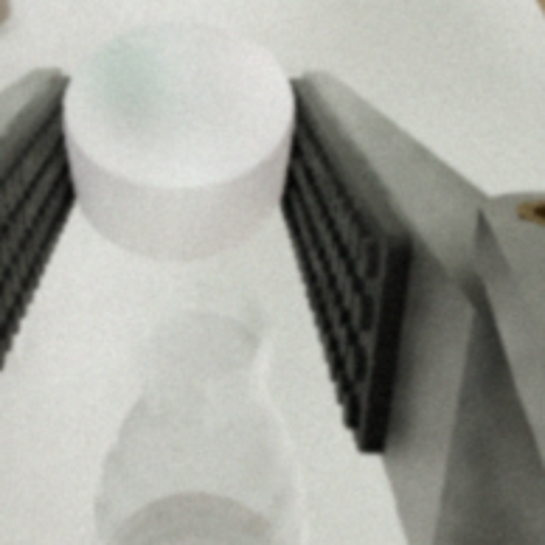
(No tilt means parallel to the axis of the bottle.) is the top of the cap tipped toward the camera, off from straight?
yes
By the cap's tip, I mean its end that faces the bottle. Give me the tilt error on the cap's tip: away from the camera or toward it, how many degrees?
Away from the camera, 10.7°
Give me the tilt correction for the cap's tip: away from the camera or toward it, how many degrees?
Toward the camera, 10.7°
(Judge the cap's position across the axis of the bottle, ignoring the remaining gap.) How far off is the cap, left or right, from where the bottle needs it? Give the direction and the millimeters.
4.6 mm left
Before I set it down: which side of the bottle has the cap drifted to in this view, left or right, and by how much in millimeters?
Left, 4.6 millimeters
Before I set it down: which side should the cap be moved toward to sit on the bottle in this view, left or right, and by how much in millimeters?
Right, 4.6 millimeters
